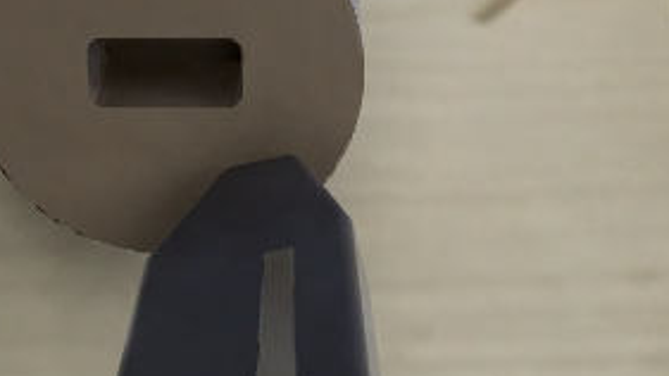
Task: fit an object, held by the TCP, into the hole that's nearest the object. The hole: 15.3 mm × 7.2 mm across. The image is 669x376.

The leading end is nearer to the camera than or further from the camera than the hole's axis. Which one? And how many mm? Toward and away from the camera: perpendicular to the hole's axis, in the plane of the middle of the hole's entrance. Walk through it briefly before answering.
Leading end at [262, 172], hole at [165, 73]
Gap along the axis ≈ 4.6 mm
Pushed straight in, it lands at [263, 156]
Its miss has a component of 67.5 px further from the camera
Scale that way ≈ 9.42 px/mm
Offset = 67.5 / 9.42 = 7.2 mm
Answer: Further, 7.2 mm
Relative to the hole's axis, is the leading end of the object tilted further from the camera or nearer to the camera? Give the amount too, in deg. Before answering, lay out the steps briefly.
If it were straight, the object would be seen about 20° from end-on
It's seen about 21° from end-on
Its rear end leans 21 - 20 = 1° further from the camera, so its leading end points nearer to the camera
Answer: Nearer, 1 deg
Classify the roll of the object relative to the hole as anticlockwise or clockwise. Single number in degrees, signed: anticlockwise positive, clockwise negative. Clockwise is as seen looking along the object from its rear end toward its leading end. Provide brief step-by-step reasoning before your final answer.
Across its leading end, its midline runs from [220, 181] to [305, 162]
Matched to the hole, that would run from [219, 172] to [306, 171]
So it's rolled about 13° anticlockwise
Answer: +13
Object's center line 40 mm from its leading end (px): [254, 346]
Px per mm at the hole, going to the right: 10.2
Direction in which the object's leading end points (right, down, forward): [-0.09, -0.40, 0.91]
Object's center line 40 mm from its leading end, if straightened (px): [251, 337]
